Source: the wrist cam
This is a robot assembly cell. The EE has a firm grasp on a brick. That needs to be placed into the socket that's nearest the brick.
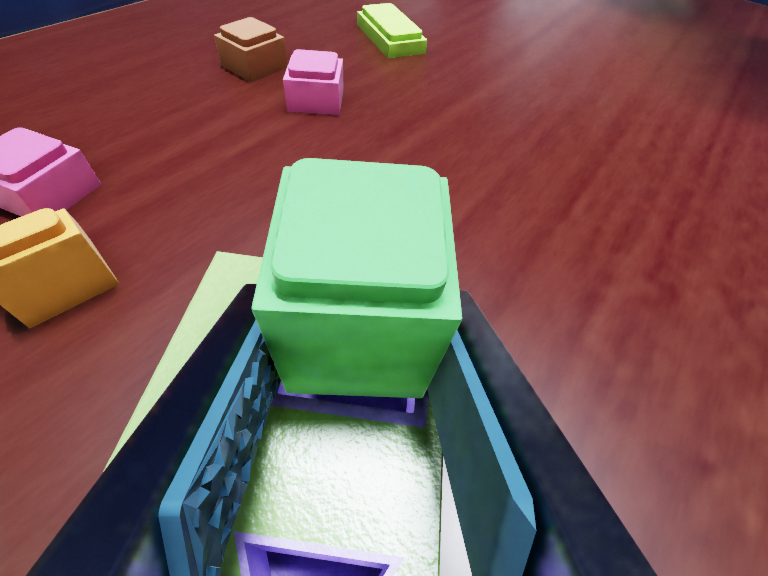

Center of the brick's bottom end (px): (358, 333)
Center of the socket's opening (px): (356, 343)
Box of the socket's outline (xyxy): [277, 285, 422, 413]
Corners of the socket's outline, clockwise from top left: (309, 285), (422, 301), (413, 413), (277, 393)
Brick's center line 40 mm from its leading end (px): (363, 227)
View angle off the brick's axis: 26 degrees
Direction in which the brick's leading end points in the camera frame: [-0.07, 0.54, 0.84]
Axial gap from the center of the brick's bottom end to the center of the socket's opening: 3.6 mm
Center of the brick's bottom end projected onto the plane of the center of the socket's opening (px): (358, 341)
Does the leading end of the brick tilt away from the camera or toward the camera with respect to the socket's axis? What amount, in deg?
Away, 4 degrees
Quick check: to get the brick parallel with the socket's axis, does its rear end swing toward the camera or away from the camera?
Away
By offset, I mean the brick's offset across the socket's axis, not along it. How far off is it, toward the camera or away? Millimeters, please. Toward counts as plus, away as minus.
-0.6 mm
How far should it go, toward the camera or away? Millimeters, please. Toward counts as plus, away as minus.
+0.6 mm
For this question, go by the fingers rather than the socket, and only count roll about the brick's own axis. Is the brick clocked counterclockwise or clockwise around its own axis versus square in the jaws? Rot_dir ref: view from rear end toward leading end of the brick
Clockwise
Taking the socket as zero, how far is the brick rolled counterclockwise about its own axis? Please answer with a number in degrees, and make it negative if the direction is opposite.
+6
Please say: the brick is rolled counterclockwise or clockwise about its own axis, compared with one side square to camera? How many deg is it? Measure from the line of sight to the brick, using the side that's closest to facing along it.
Clockwise, 1 degree
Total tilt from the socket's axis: 4 degrees
